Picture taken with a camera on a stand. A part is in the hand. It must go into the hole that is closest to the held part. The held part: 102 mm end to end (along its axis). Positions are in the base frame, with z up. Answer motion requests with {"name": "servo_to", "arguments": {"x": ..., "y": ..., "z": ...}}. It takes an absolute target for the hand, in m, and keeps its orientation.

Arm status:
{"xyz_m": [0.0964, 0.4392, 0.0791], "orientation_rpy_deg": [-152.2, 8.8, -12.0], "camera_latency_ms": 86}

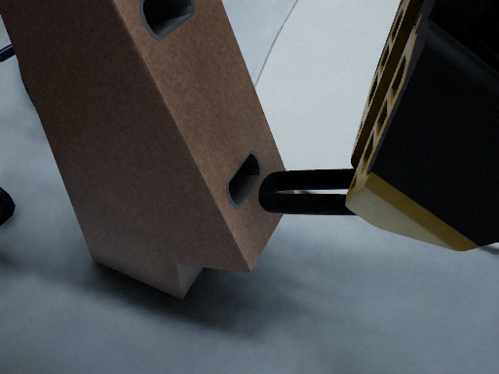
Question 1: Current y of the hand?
0.4392

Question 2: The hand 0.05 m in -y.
{"name": "servo_to", "arguments": {"x": 0.0964, "y": 0.3892, "z": 0.0791}}
